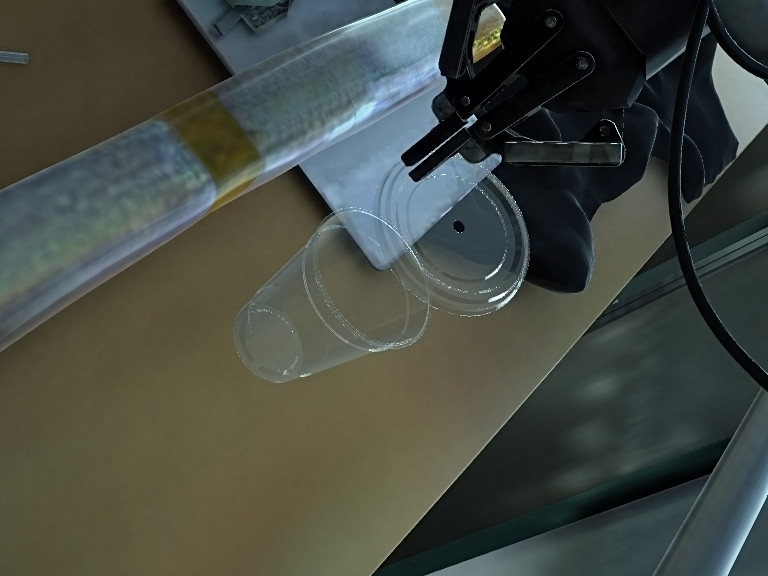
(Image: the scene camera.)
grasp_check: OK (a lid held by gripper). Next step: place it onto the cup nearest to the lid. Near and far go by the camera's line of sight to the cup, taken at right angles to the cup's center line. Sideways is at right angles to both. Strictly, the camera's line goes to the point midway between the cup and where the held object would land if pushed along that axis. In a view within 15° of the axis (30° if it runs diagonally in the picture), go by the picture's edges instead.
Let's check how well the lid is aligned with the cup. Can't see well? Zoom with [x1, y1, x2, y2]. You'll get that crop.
[210, 50, 640, 480]
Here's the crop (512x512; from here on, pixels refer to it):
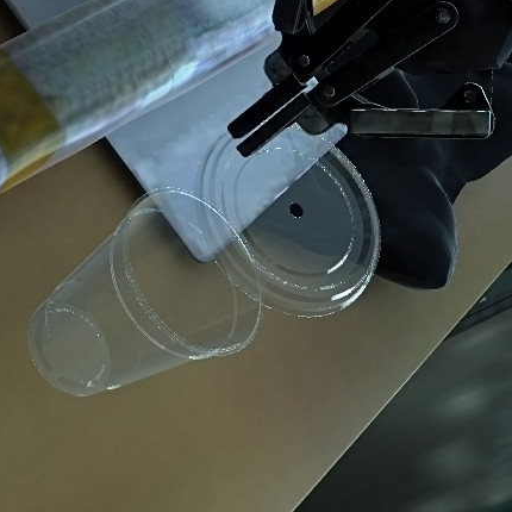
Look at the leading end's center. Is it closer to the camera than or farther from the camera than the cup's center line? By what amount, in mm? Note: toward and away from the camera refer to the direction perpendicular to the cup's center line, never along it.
Closer, 21.7 mm
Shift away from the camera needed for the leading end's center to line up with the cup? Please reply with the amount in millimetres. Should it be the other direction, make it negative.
21.7
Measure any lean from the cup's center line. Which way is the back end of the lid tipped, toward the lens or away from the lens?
Toward the lens
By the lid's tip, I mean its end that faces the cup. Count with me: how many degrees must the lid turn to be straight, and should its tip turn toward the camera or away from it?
12 degrees, toward the camera.
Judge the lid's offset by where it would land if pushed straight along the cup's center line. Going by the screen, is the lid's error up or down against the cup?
The error is down on the screen.
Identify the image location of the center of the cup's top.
(196, 269)
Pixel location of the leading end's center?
(287, 217)
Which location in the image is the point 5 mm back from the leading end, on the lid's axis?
(293, 212)
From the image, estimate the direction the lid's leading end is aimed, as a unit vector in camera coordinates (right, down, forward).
[-0.47, 0.37, 0.80]
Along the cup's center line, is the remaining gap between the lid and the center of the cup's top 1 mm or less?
No
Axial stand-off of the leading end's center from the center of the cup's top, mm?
81.3 mm
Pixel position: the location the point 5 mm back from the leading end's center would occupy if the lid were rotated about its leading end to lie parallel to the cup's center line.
(295, 212)
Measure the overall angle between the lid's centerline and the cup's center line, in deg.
13 degrees
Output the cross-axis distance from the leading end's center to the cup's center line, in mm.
21.8 mm
